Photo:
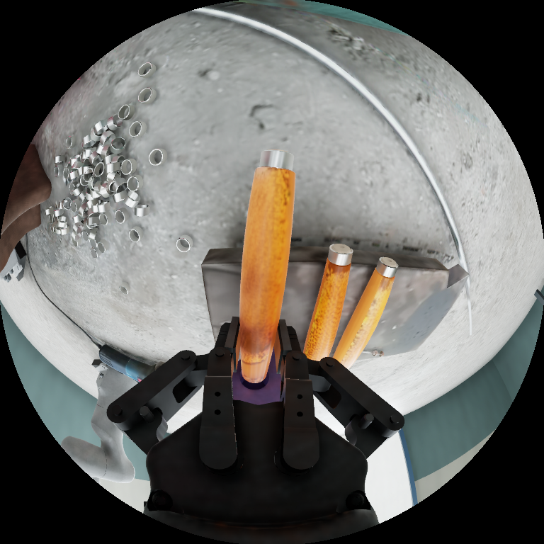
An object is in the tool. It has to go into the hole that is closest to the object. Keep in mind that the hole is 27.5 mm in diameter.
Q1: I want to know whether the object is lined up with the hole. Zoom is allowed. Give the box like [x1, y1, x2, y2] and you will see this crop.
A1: [220, 290, 340, 410]
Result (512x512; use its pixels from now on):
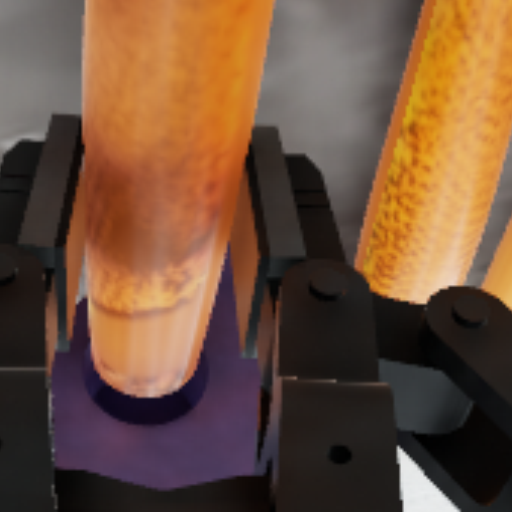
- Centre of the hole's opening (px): (145, 369)
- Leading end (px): (144, 358)
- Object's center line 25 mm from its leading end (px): (150, 288)
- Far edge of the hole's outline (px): (150, 316)
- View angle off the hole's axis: 23.9°
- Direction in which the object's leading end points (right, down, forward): [-0.11, 0.91, 0.41]
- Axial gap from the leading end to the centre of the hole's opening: 1.7 mm
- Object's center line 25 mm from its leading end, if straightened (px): (149, 306)
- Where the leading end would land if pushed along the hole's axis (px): (144, 361)

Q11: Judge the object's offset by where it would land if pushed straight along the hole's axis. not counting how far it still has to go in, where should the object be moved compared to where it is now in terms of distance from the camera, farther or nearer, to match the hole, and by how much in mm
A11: nearer, 2.0 mm

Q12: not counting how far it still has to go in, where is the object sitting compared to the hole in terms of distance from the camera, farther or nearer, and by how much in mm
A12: farther, 2.0 mm

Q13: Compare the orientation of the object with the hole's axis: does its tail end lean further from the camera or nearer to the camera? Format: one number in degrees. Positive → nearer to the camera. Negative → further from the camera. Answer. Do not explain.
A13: -9.8
